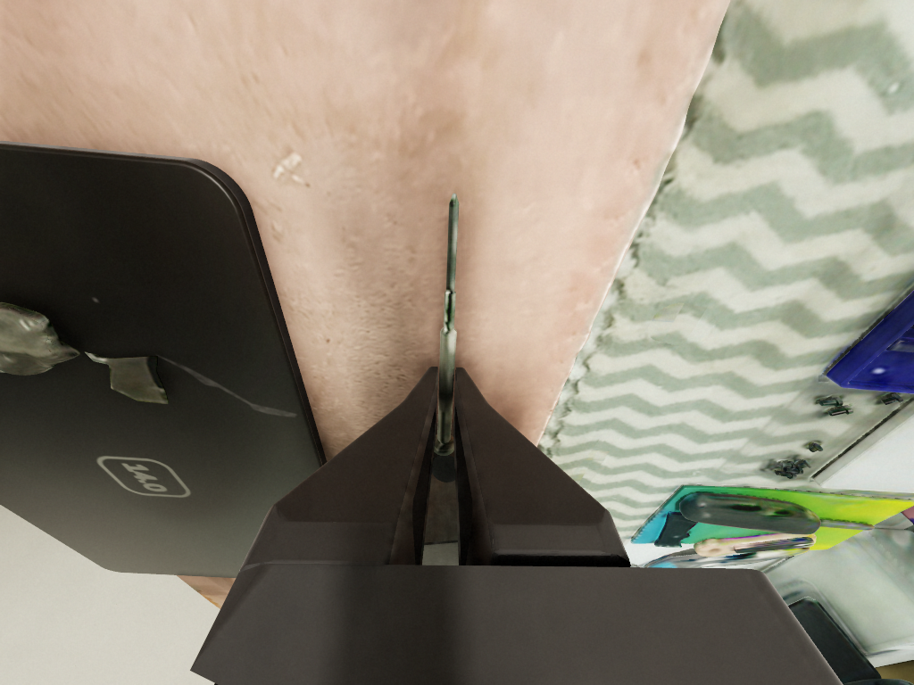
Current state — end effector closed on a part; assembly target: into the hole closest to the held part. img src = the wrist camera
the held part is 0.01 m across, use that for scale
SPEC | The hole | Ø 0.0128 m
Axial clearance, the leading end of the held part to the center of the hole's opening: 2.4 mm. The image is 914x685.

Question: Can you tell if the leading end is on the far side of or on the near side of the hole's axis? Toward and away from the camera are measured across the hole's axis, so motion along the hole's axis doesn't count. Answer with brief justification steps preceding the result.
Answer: Leading end at (443, 447), hole at (445, 467)
Gap along the axis ≈ 2.4 mm
Pushed straight in, it lands at (442, 450)
Its miss has a component of 15.3 px to the far side
Scale that way ≈ 2.02 px/mm
Offset = 15.3 / 2.02 = 7.6 mm
Answer: Far side
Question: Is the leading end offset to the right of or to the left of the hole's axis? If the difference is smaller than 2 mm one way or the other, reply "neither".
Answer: Left
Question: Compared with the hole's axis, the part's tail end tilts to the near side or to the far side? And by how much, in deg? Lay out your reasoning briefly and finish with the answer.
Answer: Leading end at (443, 447)
50 mm back along its center line: (447, 353)
If it were straight, that would be at (468, 363)
The difference has a component of 5.3 px to the far side
At about 1.76 px/mm, that's 5.3 / 1.76 = 3.0 mm
Its tail end leans asin(3.0 / 50) = 3° that way, so its leading end points to the near side
Answer: 3° to the far side
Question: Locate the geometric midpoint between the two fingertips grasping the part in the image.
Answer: (446, 379)
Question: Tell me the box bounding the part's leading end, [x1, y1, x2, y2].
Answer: [432, 438, 454, 457]
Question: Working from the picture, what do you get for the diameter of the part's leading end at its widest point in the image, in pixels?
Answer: 23
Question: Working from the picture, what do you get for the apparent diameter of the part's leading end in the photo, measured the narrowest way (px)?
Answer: 18
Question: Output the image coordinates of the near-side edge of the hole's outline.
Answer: (441, 481)
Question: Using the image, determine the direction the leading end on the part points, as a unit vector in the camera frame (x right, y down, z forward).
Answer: [-0.05, 0.86, 0.52]
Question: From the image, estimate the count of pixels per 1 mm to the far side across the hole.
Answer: 2.1
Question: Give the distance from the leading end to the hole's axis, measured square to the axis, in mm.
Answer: 8.3
